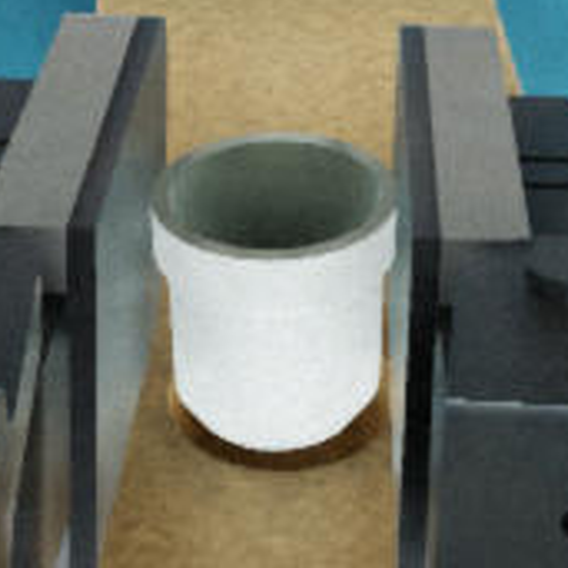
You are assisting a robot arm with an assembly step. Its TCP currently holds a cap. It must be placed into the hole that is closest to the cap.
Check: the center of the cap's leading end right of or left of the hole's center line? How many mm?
0.4 mm left
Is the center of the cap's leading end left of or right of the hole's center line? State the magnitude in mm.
0.4 mm left
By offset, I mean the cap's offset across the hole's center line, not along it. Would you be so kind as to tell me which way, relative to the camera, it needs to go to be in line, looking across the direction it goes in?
Away from the camera
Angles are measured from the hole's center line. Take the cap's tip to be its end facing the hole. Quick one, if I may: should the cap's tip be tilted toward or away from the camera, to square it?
Away
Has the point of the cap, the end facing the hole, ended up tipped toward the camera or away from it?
Toward the camera
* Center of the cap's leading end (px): [278, 397]
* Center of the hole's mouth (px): [283, 391]
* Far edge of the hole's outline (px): [283, 318]
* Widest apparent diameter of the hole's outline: 231 px
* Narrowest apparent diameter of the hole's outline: 152 px
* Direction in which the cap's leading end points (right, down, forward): [-0.03, 0.90, 0.42]
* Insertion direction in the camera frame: [-0.04, 0.87, 0.49]
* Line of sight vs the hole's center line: 50°
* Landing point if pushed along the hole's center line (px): [278, 412]
